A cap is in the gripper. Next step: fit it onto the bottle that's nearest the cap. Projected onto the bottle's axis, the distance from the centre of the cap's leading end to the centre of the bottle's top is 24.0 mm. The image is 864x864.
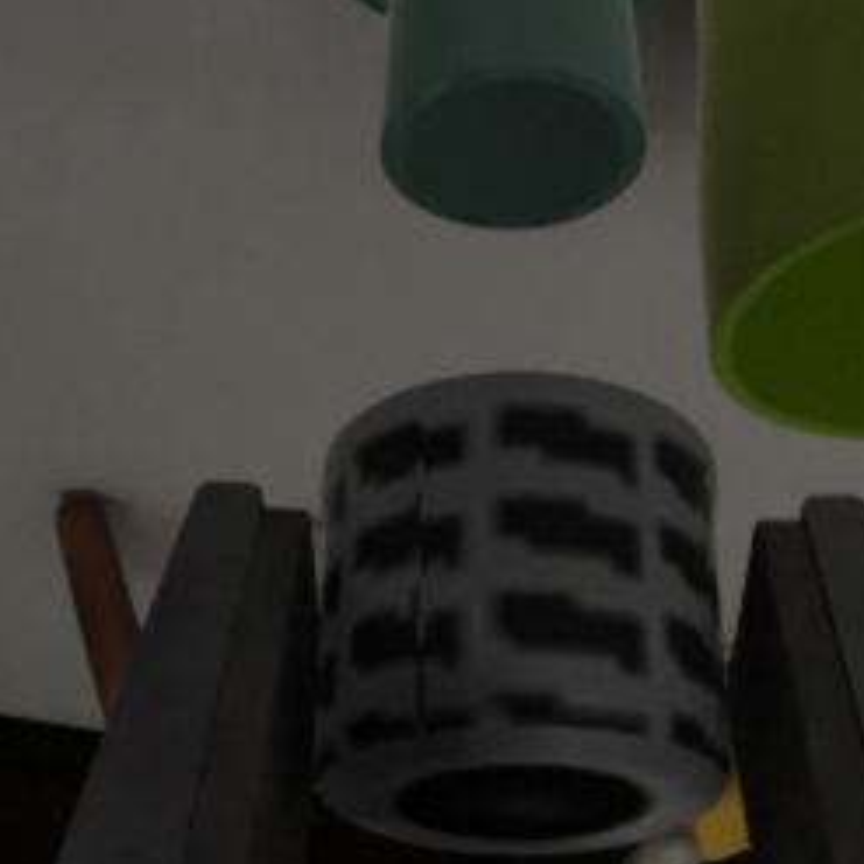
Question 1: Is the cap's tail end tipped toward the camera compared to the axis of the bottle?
yes
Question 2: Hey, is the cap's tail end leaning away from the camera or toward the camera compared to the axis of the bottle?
toward
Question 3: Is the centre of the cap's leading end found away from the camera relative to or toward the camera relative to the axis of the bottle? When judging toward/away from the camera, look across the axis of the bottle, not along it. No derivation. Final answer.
away
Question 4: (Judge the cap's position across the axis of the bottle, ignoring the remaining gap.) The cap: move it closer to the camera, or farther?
Closer
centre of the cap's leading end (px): (519, 487)
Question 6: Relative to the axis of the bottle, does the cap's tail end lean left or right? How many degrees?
left, 1°
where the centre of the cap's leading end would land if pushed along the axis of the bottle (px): (513, 207)
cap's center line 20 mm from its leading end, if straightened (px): (527, 769)
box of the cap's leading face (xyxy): [324, 370, 715, 578]
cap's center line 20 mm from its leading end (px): (522, 757)
